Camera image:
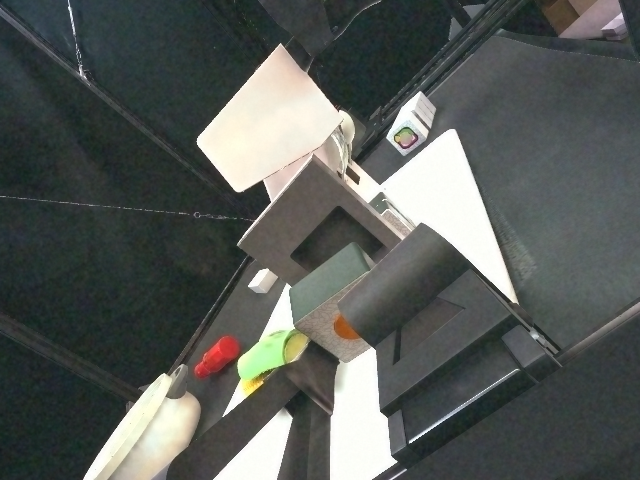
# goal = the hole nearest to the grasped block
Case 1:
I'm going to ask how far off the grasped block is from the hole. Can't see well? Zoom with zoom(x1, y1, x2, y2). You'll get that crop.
zoom(240, 210, 440, 410)
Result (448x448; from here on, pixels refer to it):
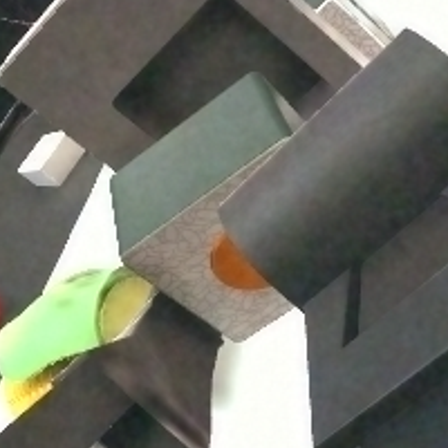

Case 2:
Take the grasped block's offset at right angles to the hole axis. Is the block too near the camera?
No

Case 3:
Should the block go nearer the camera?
Yes

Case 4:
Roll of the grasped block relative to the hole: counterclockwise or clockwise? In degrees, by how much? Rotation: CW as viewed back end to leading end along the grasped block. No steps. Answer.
Clockwise, 9°

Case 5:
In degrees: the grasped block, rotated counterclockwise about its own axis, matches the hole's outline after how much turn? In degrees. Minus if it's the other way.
9

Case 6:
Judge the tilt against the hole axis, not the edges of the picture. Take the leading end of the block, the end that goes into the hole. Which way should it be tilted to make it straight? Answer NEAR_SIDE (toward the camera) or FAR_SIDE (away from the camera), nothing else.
FAR_SIDE

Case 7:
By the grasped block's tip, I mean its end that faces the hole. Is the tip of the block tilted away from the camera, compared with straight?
No

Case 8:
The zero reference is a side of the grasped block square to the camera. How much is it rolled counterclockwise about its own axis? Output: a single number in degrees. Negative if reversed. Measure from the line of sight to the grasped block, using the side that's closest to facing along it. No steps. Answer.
20

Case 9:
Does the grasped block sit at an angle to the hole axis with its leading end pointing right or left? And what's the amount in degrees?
Left, 11°

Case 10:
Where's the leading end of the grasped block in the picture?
x=231, y=172

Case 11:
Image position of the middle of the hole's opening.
x=224, y=98

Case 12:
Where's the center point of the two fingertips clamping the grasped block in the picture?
x=262, y=224

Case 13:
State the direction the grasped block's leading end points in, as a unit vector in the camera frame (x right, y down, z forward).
[-0.19, -0.52, 0.83]

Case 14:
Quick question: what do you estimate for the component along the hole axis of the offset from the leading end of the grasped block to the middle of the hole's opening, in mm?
24.5 mm

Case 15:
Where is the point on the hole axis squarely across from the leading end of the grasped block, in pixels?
x=229, y=151

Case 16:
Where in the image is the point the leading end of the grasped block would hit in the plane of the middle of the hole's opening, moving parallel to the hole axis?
x=225, y=117
